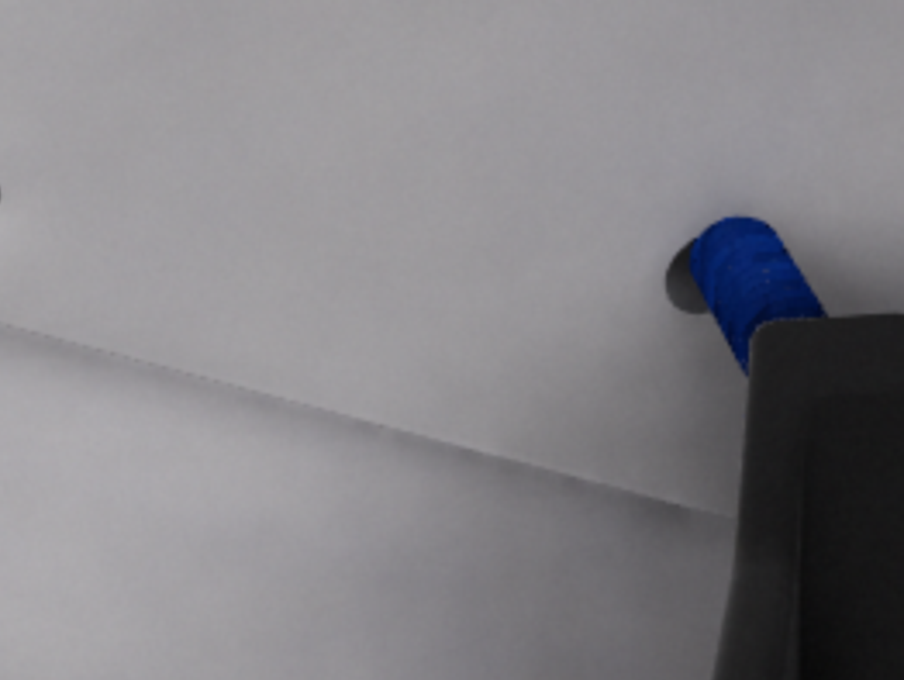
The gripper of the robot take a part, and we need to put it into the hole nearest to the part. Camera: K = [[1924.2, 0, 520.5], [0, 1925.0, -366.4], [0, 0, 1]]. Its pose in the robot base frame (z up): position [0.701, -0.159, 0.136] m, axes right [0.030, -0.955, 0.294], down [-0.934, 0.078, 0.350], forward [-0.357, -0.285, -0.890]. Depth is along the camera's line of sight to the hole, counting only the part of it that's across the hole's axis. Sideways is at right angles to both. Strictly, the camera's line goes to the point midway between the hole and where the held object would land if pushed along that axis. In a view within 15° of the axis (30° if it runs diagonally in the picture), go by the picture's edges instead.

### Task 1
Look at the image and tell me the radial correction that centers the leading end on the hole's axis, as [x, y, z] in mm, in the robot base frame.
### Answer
[-3.0, 1.1, 0.0]
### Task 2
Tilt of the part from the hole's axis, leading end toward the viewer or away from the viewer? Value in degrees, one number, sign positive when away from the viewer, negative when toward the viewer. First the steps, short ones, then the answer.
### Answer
Leading end at (734, 254)
10 mm back along its center line: (775, 325)
If it were straight, that would be at (784, 335)
The difference has a component of 12.4 px toward the viewer
At about 9.15 px/mm, that's 12.4 / 9.15 = 1.4 mm
Its rear end leans asin(1.4 / 10) = 8° that way, so its leading end points away from the viewer
So: +8
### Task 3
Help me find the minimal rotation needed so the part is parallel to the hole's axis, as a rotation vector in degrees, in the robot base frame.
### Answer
[5, -6, 0]
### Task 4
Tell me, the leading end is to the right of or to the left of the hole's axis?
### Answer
right
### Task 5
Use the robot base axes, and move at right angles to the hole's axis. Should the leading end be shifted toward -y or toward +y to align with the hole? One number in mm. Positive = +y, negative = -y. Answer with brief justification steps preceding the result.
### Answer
Move to the right ≈ -2.4 mm, along [0.48, -0.88, 0.00]
Move away from the viewer ≈ 2.1 mm, along [-0.88, -0.48, 0.00]
y: -2.4 × -0.88 + 2.1 × -0.48 = 1.1 mm
So: +1.1
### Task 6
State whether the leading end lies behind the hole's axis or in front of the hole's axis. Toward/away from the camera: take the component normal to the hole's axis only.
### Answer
in front
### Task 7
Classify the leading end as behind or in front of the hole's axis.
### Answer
in front
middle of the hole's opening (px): (712, 273)
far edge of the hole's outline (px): (731, 304)
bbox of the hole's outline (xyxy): [666, 232, 758, 314]
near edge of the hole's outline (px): (693, 241)
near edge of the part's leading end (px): (713, 220)
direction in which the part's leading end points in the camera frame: [-0.22, -0.25, 0.94]
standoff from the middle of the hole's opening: 1.6 mm
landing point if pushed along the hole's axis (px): (727, 242)
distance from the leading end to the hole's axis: 3.2 mm
